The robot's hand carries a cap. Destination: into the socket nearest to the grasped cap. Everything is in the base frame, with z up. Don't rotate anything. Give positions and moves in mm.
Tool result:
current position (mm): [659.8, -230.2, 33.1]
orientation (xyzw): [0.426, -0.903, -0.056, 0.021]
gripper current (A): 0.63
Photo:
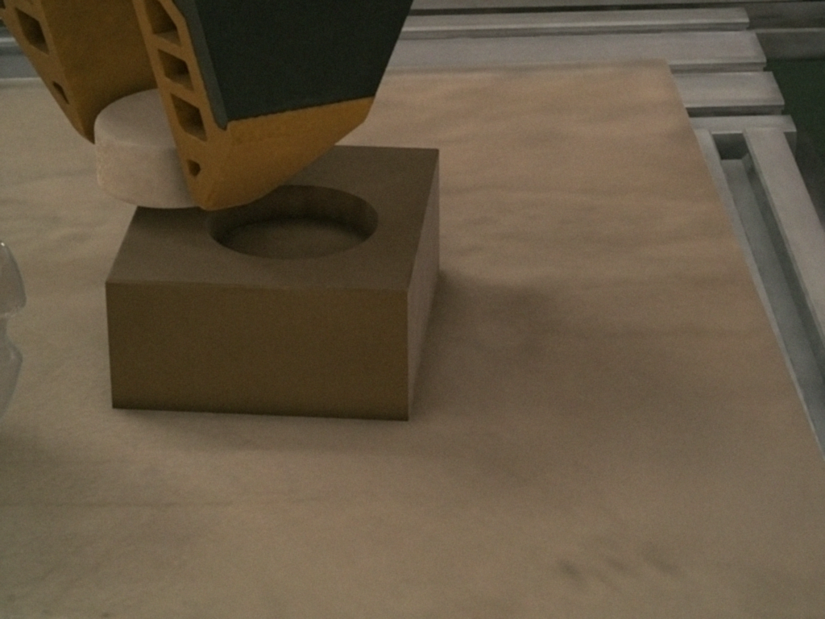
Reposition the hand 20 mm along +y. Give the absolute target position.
[659.8, -210.2, 33.1]

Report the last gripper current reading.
0.63 A

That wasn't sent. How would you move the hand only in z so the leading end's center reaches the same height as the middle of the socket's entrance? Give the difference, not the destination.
[0.0, 0.0, -5.8]
